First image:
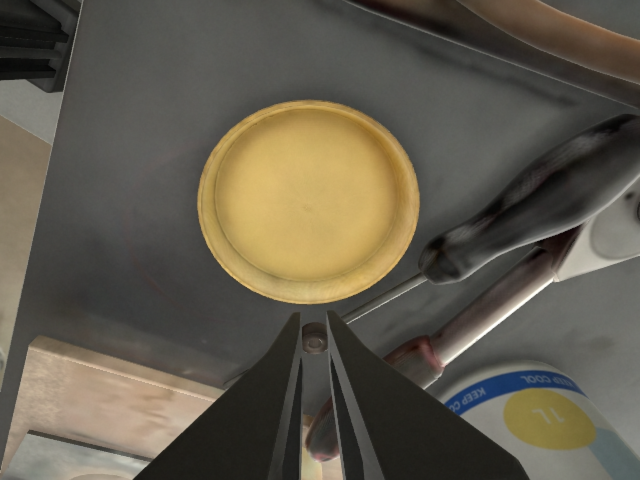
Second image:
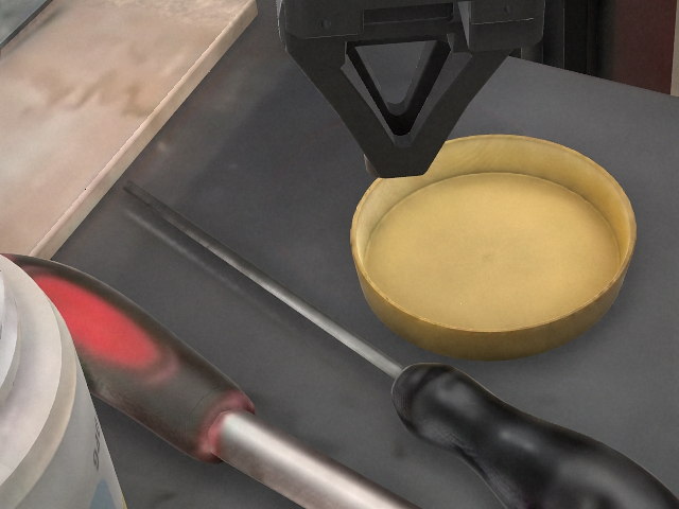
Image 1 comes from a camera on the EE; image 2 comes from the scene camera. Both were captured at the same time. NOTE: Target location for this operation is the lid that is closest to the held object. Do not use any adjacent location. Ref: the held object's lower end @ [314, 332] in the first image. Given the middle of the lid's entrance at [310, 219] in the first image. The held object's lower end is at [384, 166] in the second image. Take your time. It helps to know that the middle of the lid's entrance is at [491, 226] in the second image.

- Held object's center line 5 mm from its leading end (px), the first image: [315, 342]
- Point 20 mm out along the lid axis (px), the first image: [312, 243]
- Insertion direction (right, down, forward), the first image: [-0.05, -0.48, 0.87]
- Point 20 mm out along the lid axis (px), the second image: [489, 181]
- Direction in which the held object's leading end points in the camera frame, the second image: [0.13, 0.70, 0.71]
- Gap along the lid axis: 31 mm
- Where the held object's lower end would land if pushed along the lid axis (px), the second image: [391, 238]
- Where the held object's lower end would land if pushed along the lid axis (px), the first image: [312, 282]

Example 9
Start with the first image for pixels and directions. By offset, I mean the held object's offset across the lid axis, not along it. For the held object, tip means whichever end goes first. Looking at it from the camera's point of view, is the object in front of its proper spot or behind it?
behind
